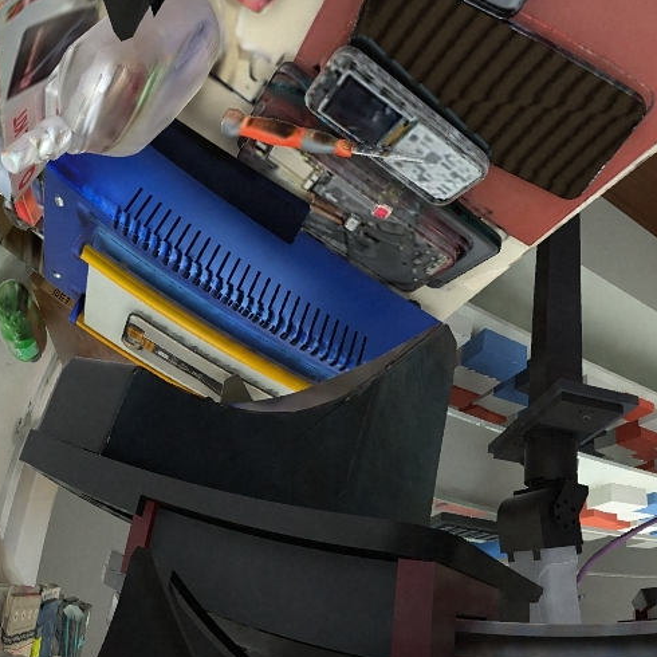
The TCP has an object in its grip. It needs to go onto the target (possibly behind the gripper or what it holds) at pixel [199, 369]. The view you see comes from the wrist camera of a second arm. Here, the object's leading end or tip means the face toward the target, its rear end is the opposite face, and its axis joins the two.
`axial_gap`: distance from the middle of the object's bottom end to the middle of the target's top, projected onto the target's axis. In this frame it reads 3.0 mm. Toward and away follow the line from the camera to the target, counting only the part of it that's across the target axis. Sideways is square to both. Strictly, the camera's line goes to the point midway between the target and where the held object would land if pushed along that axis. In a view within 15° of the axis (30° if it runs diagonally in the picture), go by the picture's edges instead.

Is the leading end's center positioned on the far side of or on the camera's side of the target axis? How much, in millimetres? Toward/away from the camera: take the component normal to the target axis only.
Can't tell exactly from this view: somewhere between 11.0 mm to the camera's side and 2.0 mm to the far side. I'd look again from closer, or from another side.
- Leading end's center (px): (215, 381)
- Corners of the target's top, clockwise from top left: (86, 259), (345, 413), (288, 438), (79, 321)
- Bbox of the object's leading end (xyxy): [119, 308, 323, 433]
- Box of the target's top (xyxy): [79, 259, 345, 438]
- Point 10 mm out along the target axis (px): (194, 380)
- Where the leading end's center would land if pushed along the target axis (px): (216, 378)
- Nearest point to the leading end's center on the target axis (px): (197, 372)
